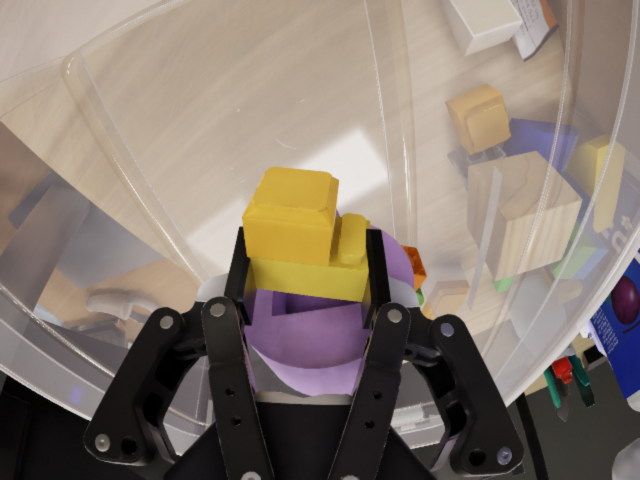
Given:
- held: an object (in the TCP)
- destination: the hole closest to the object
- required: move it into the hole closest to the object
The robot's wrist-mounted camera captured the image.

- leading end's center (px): [311, 268]
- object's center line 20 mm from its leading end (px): [313, 235]
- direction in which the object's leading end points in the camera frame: [-0.06, 0.75, 0.66]
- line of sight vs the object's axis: 43°
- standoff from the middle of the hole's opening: 18.5 mm
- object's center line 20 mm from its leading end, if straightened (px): [301, 238]
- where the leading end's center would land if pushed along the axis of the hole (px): [319, 291]
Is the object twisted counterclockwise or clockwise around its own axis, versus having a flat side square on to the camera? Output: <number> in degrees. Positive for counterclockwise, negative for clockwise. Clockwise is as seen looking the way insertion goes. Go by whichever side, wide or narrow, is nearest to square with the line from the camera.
-5
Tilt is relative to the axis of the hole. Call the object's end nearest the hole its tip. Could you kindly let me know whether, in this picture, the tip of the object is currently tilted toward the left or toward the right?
The tip is tilted toward the left.
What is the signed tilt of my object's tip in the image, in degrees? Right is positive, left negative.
-15°
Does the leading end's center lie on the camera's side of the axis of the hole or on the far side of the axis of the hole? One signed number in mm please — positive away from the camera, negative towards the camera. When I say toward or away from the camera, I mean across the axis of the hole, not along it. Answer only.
-6.5
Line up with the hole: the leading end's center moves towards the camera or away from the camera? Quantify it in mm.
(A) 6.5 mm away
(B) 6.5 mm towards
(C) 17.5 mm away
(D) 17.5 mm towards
A
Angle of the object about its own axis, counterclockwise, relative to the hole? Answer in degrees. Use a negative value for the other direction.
-10
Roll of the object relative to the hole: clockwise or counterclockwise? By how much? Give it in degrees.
10° clockwise
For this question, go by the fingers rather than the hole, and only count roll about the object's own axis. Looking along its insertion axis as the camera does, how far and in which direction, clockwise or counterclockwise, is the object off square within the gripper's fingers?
It's 6° clockwise off square in the fingers.
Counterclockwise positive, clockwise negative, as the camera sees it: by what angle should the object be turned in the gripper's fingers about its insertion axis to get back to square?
6°
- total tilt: 15°
